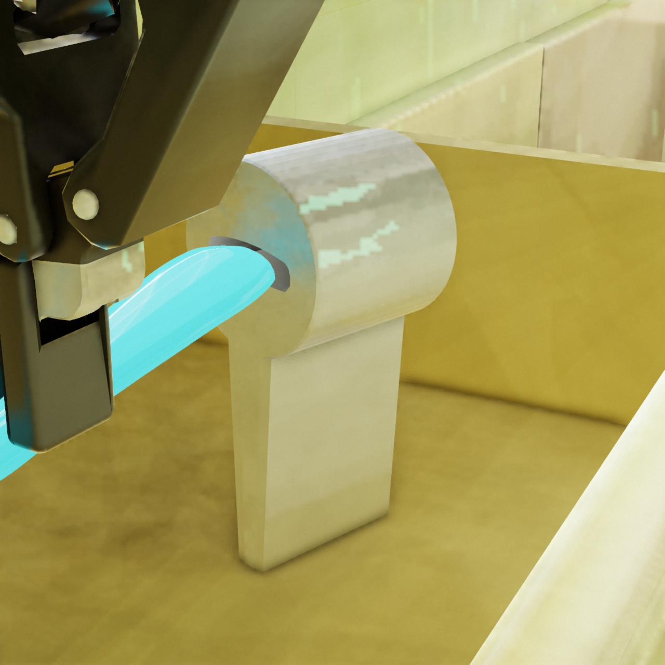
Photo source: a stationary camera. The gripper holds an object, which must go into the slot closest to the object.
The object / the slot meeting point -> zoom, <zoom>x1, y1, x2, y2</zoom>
<zoom>0, 30, 410, 440</zoom>
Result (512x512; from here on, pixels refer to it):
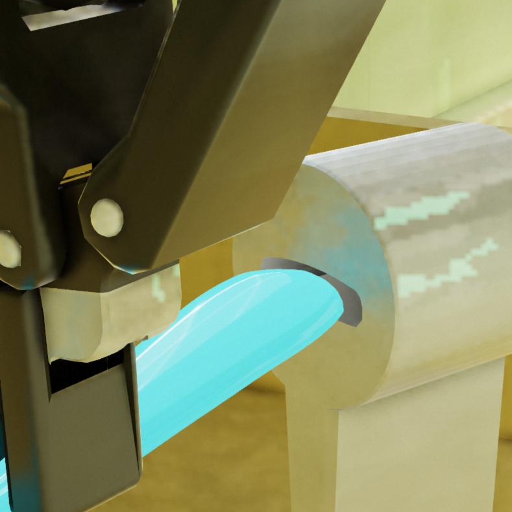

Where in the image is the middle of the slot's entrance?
x=309, y=287

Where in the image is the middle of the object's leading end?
x=304, y=281

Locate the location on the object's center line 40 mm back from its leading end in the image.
x=167, y=381

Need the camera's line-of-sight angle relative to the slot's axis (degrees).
53 degrees

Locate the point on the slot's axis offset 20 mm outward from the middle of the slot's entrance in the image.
x=221, y=311

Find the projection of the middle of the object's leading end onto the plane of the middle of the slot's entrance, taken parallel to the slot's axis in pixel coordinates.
x=311, y=279

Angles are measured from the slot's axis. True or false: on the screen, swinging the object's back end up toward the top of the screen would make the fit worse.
False

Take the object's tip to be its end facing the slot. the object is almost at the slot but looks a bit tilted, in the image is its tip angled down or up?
its tip is angled up.

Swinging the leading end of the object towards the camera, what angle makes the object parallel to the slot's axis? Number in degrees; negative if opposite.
10

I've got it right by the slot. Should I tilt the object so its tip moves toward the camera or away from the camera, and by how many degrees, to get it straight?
Tip toward the camera, 10°

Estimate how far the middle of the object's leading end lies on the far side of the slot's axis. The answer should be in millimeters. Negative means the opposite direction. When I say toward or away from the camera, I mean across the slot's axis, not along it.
-1.2

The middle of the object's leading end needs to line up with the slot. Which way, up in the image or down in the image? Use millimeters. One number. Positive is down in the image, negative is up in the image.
1.4

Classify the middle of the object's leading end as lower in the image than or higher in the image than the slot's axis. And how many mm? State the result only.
higher, 1.4 mm

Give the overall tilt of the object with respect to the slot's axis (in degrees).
18 degrees
